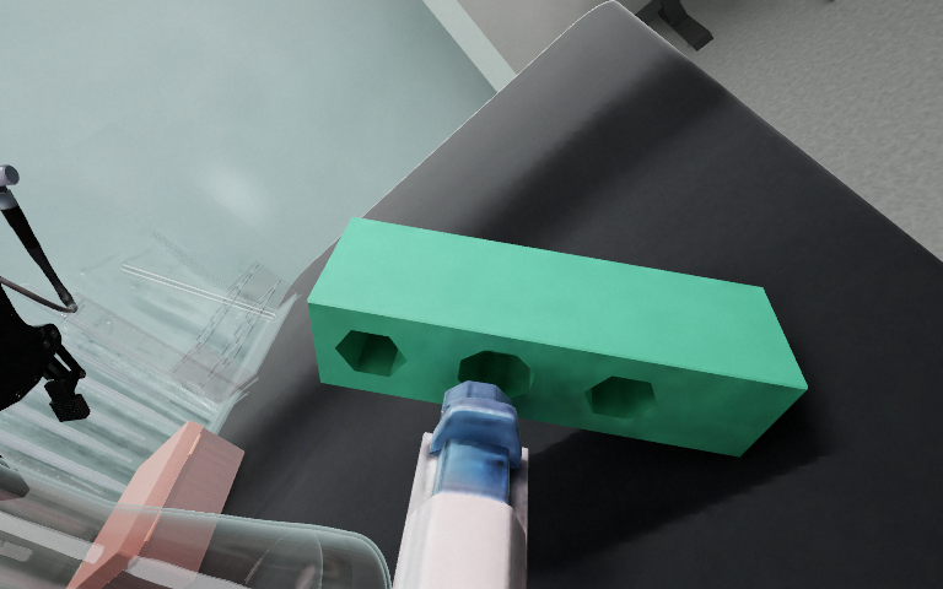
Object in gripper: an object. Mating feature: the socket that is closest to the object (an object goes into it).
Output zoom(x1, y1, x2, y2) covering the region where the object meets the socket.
zoom(280, 269, 600, 589)
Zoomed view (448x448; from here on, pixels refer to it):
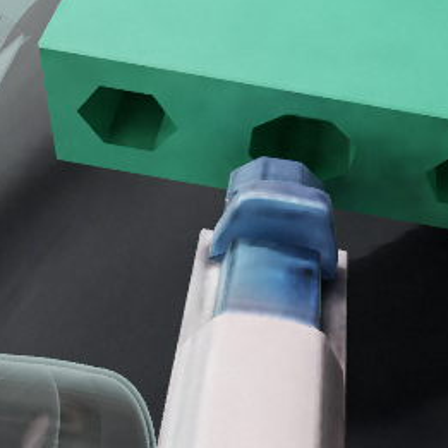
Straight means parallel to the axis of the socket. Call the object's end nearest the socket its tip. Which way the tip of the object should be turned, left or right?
It should be turned to the right.
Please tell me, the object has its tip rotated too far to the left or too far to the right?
Too far to the left.
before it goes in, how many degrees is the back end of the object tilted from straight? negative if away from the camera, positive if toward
+7°
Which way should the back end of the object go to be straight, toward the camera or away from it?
Away from the camera, by 7°.
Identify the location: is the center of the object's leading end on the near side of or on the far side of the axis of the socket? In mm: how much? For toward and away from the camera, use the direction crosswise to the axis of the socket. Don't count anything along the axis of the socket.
far side, 6.4 mm
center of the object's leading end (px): (275, 189)
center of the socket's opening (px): (301, 150)
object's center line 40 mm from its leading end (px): (252, 413)
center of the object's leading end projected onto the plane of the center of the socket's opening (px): (278, 168)
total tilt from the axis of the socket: 7°
